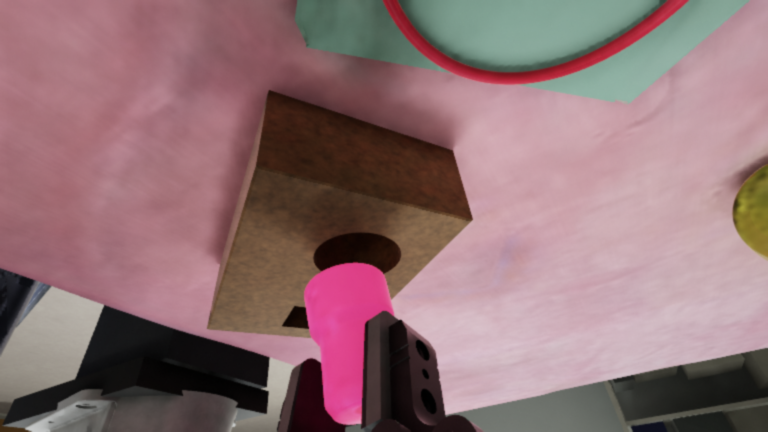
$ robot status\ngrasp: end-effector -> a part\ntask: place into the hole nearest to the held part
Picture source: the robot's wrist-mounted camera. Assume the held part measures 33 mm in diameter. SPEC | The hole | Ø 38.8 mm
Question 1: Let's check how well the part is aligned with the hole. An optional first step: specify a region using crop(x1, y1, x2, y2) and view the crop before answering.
crop(230, 140, 460, 370)
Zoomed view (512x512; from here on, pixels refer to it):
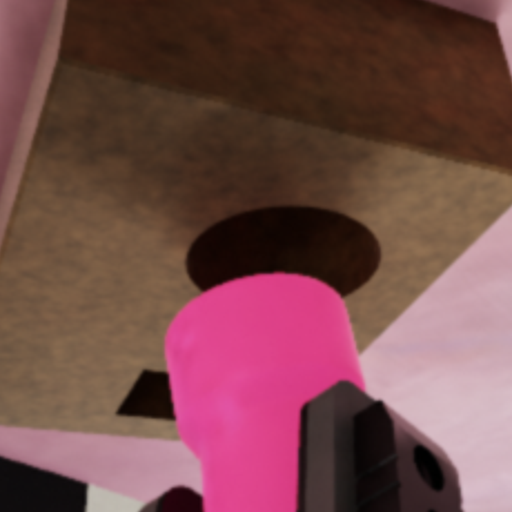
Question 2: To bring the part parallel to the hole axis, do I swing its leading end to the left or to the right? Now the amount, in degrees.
9 deg right
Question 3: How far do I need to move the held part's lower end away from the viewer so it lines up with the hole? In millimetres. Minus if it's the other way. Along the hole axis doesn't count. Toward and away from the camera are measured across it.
6.2
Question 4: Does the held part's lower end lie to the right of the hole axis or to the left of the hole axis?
Left
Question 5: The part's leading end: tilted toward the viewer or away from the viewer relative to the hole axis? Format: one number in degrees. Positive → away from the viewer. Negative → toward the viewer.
4
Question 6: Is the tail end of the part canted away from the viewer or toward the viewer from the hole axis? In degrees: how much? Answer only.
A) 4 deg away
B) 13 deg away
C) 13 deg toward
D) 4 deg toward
D
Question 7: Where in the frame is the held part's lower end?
(255, 323)
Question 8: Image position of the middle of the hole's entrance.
(284, 263)
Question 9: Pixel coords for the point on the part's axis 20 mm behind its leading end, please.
(276, 424)
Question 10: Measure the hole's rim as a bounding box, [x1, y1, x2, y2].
[186, 206, 381, 311]
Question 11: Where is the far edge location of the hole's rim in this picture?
(285, 311)
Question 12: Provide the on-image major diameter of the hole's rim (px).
195
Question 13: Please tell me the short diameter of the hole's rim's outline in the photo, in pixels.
105
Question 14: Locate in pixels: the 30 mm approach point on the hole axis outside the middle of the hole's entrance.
(291, 406)
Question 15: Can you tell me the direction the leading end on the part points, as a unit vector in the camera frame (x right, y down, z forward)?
[-0.24, -0.72, 0.65]
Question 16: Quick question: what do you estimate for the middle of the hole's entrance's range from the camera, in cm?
17.2 cm
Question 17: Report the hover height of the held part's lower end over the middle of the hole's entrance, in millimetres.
16.4
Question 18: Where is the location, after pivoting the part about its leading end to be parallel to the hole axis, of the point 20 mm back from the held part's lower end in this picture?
(258, 430)
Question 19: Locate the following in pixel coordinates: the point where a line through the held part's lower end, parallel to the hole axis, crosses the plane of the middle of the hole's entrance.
(253, 247)
